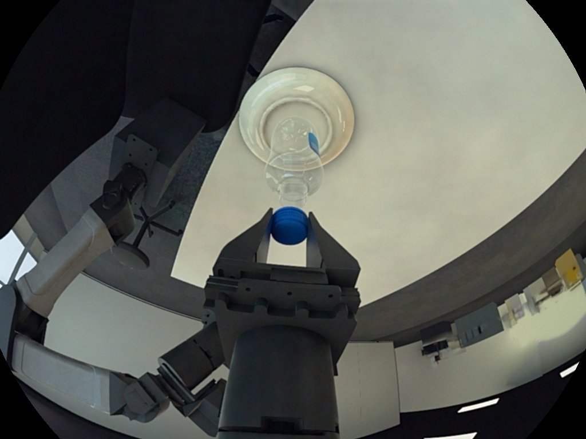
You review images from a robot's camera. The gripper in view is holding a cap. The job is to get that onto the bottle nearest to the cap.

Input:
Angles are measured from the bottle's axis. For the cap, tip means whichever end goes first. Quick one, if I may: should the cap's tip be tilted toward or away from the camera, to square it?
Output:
Toward
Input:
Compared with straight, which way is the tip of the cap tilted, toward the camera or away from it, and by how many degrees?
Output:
Away from the camera, 4°
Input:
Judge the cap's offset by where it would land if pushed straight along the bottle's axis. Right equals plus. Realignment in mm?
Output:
2.3 mm
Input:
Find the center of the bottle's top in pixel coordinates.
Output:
(293, 200)
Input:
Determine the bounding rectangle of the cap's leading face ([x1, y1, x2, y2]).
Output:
[271, 206, 308, 232]
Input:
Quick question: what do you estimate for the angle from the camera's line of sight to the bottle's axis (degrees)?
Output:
43°
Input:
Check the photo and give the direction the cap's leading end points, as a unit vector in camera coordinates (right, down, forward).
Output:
[0.02, -0.69, 0.73]
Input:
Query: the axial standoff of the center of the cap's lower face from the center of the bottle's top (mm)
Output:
23.0 mm
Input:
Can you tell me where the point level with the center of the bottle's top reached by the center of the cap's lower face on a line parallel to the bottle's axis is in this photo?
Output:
(290, 202)
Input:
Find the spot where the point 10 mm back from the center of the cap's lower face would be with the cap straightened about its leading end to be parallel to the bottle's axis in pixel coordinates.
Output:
(289, 229)
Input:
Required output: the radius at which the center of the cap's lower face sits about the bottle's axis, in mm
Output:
2.8 mm
